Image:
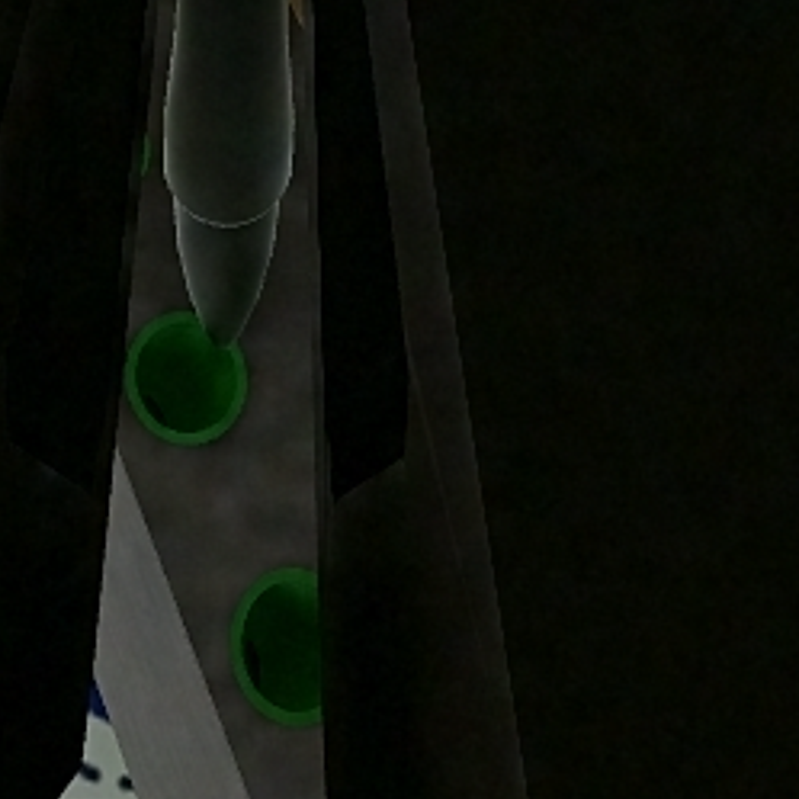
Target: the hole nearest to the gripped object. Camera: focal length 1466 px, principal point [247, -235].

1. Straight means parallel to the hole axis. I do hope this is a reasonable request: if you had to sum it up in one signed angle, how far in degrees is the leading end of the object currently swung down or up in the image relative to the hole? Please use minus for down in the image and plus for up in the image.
-8°

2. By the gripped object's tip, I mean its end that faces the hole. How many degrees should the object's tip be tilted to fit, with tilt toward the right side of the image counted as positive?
-16°

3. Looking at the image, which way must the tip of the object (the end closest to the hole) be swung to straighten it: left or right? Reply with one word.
left
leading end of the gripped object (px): [222, 344]
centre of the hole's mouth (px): [186, 376]
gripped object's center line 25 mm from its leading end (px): [225, 239]
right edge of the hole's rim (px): [237, 380]
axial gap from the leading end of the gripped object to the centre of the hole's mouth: 16.0 mm
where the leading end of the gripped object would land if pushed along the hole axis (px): [183, 379]
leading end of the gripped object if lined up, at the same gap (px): [226, 340]
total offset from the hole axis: 0.6 mm
